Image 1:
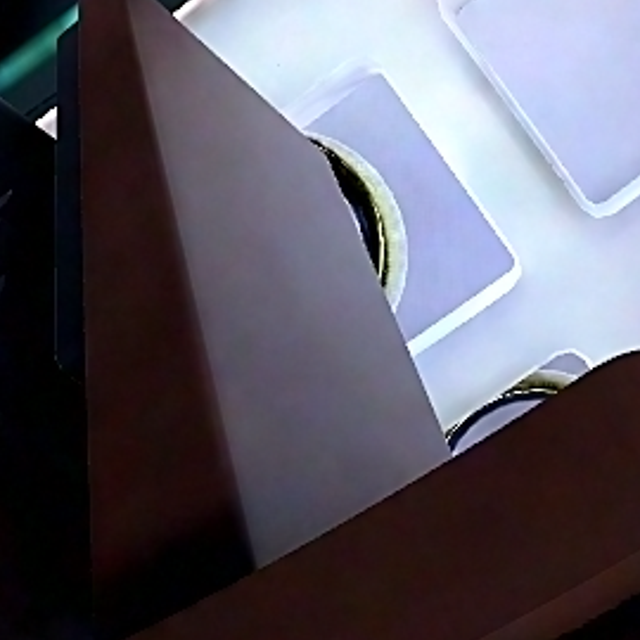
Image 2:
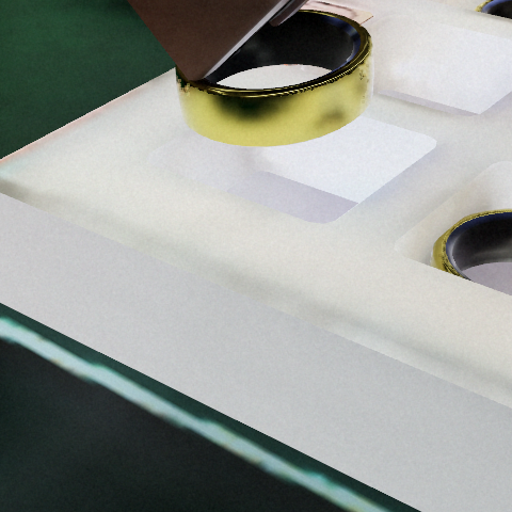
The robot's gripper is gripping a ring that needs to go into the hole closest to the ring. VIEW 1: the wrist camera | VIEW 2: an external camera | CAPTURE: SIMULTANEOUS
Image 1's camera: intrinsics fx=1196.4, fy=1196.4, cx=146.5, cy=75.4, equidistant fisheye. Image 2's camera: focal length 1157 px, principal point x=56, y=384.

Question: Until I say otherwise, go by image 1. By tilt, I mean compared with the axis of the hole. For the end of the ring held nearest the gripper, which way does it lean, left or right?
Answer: left
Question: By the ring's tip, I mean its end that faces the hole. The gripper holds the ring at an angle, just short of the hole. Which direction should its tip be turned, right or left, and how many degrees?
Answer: Left, 7 degrees
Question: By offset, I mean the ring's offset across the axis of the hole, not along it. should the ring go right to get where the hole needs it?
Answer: yes
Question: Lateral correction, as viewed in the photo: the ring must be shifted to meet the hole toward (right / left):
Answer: Right
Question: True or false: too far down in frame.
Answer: True
